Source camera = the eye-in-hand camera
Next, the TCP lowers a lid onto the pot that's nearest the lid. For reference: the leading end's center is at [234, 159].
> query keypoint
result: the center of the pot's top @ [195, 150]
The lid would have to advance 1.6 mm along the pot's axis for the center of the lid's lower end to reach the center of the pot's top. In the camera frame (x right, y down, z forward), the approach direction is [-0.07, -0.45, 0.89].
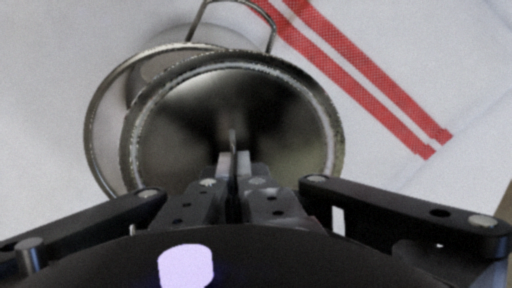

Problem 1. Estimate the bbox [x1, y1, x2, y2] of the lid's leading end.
[135, 63, 328, 236]
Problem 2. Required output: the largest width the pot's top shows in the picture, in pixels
220 px
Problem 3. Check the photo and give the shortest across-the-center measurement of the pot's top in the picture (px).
193 px
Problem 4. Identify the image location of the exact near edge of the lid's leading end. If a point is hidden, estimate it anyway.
[240, 63]
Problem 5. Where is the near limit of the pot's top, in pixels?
[196, 41]
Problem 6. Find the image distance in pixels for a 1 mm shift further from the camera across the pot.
2.0
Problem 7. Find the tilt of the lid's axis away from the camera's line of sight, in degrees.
28°
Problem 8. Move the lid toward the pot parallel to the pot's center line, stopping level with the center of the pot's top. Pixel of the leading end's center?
[234, 157]
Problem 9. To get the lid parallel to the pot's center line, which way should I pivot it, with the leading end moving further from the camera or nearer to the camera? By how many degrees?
nearer, 1°
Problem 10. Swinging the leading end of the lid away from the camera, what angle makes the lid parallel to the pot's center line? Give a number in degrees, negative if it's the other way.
-1
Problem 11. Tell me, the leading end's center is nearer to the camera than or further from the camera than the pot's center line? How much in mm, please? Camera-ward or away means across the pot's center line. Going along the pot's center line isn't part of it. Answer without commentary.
further, 2.7 mm
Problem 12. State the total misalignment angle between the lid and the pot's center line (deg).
1°
